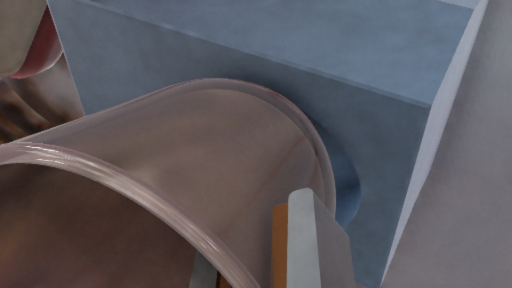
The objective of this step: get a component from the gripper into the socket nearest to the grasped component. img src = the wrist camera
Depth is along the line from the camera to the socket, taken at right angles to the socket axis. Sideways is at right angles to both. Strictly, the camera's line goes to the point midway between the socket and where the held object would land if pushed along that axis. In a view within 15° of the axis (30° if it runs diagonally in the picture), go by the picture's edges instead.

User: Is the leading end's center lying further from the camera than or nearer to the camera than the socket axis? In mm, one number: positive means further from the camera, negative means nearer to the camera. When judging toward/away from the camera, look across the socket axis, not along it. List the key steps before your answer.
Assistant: Leading end at (253, 152), socket at (265, 166)
Gap along the axis ≈ 7.2 mm
Pushed straight in, it lands at (266, 134)
Its miss has a component of 27.7 px nearer to the camera
Scale that way ≈ 2.23 px/mm
Offset = 27.7 / 2.23 = 12.4 mm
Answer: -12.4
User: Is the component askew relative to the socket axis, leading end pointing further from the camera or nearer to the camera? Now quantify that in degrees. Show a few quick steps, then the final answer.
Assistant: If it were straight, the component would be seen about 54° from end-on
It's seen about 40° from end-on
Its rear end leans 54 - 40 = 14° nearer to the camera, so its leading end points further from the camera
Answer: further, 14°
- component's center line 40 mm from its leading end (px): (169, 252)
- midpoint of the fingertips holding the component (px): (276, 228)
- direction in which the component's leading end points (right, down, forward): [0.41, -0.48, 0.77]
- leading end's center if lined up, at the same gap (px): (253, 185)
